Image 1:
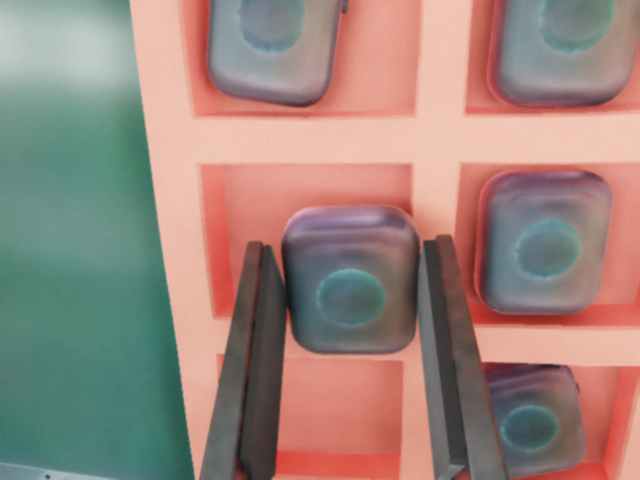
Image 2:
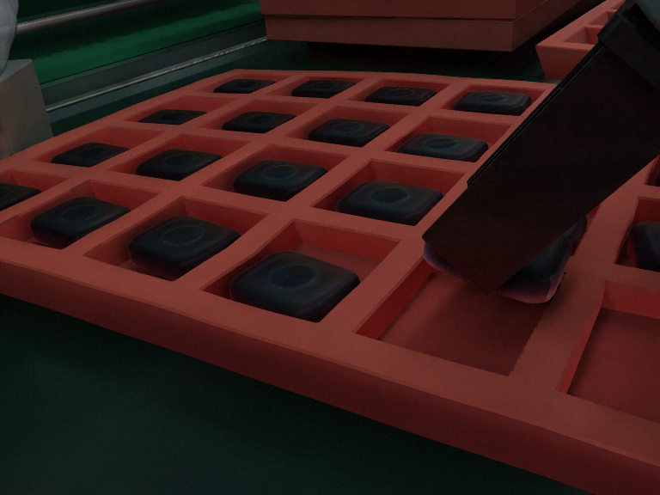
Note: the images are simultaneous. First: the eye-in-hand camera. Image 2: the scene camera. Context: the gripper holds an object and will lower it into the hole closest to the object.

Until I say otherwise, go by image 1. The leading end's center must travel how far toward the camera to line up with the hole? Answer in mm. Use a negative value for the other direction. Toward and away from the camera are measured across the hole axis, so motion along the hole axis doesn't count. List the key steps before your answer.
Image 1: leading end at (351, 274), hole at (306, 247)
Image 2: leading end at (493, 261), hole at (464, 301)
Let g be the gap along the axis, d the offset away from image 1's camera, and s the offset to the right in image 1
s ≈ 15.8 mm
In image 1 it looks 3.3 mm out along the axis: 0.33 g + 0.93 d - 0.15 s = 3.3
In image 2 it looks 15.2 mm out along the axis: 0.83 g - 0.28 d + 0.47 s = 15.2
Solving: g = 10.2 mm, d = 2.5 mm
=> 2.5
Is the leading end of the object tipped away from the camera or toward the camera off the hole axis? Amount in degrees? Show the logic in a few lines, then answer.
If it were straight, the object would be seen about 22° from end-on
It's seen about 33° from end-on
Its tail end leans 33 - 22 = 11° away from the camera, so its leading end points toward the camera
=> 11 degrees toward
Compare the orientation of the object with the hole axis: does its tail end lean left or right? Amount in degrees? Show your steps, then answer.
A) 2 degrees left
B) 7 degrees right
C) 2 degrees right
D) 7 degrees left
Leading end at (351, 274)
10 mm back along its center line: (351, 293)
If it were straight, that would be at (351, 287)
The difference has a component of 1.4 px right
At about 3.45 px/mm, that's 1.4 / 3.45 = 0.4 mm
Its tail end leans asin(0.4 / 10) = 2° that way, so its leading end points left
=> C
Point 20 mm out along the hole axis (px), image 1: (299, 269)
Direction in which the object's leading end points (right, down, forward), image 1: [0.08, -0.48, 0.87]
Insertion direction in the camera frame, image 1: [0.08, -0.30, 0.95]
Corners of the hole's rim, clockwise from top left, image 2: (432, 246), (565, 272), (509, 377), (354, 333)
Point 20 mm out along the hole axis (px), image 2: (465, 253)
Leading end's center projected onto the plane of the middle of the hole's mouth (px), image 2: (493, 284)
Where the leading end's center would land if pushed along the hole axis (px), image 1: (352, 263)
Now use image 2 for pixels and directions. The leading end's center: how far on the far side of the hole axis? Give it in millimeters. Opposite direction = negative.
12.4
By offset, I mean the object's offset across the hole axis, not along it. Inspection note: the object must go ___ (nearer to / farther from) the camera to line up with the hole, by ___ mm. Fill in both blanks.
Nearer to, 12.4 mm
